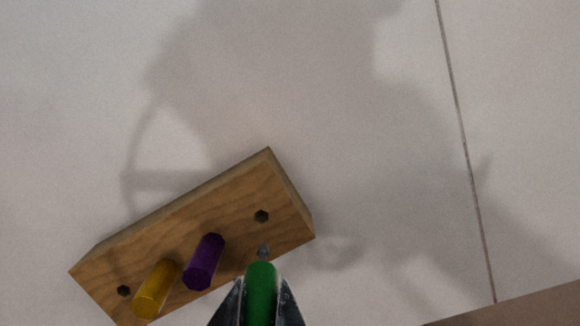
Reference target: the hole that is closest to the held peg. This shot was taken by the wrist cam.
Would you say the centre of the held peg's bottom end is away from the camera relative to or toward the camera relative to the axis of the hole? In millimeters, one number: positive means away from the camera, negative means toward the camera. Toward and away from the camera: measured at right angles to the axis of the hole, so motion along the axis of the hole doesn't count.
0.3
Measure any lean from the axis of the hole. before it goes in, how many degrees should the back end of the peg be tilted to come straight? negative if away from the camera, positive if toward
+7°
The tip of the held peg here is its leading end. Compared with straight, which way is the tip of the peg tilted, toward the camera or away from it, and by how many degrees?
Toward the camera, 7°
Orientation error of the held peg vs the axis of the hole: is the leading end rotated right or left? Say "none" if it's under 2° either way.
none
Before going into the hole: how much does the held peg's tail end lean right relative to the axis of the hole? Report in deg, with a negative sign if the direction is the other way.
1
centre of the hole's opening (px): (261, 216)
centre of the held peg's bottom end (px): (263, 242)
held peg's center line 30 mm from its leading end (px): (258, 306)
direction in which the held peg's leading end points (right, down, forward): [-0.02, -0.42, 0.91]
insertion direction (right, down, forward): [-0.02, -0.30, 0.95]
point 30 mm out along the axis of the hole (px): (255, 255)
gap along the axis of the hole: 20.8 mm
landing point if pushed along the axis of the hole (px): (266, 218)
